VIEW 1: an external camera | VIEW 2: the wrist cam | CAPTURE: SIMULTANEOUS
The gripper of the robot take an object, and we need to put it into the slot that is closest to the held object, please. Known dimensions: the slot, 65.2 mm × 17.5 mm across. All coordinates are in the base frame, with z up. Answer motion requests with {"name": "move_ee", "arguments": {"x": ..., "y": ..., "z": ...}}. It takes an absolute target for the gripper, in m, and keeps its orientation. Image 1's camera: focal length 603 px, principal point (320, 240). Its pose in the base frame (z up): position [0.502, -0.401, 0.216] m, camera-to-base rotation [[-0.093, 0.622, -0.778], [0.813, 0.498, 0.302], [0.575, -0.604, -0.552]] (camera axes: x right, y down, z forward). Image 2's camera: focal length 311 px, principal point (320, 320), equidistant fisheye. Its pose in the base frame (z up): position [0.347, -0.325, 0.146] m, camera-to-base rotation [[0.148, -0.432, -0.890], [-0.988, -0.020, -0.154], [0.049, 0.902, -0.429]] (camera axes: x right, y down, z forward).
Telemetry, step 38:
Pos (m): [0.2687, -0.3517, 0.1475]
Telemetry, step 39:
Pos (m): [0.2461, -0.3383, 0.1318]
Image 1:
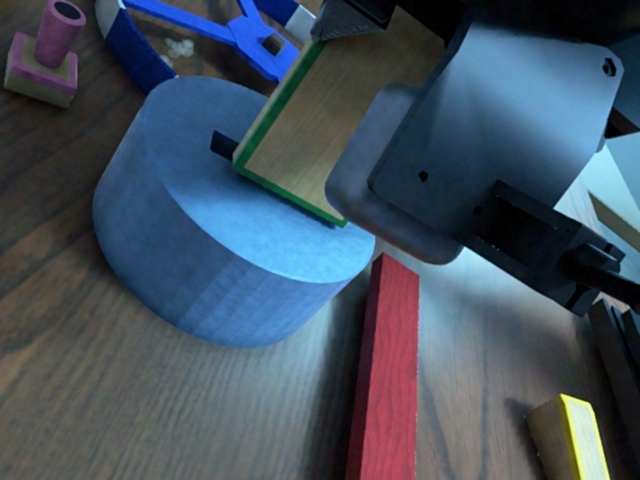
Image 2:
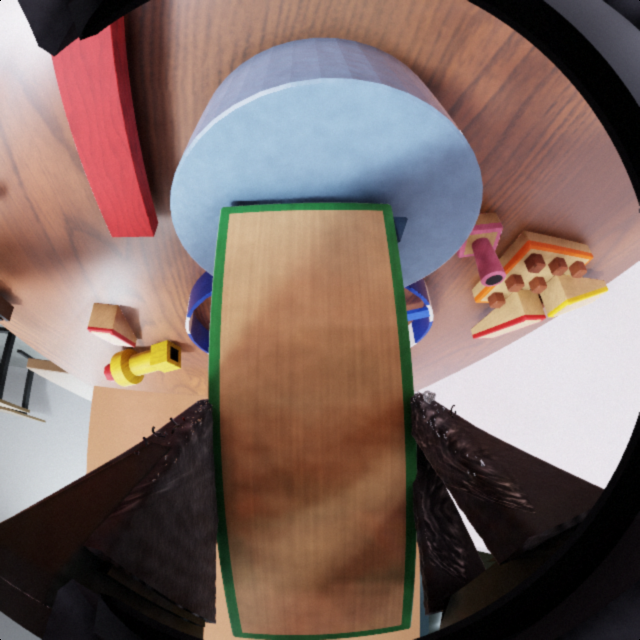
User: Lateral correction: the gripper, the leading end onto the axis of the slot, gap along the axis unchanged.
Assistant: {"name": "move_ee", "arguments": {"x": 0.2339, "y": -0.3498, "z": 0.1318}}
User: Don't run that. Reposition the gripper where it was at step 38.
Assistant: {"name": "move_ee", "arguments": {"x": 0.2687, "y": -0.3517, "z": 0.1475}}
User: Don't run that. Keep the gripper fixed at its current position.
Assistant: {"name": "move_ee", "arguments": {"x": 0.2461, "y": -0.3383, "z": 0.1318}}
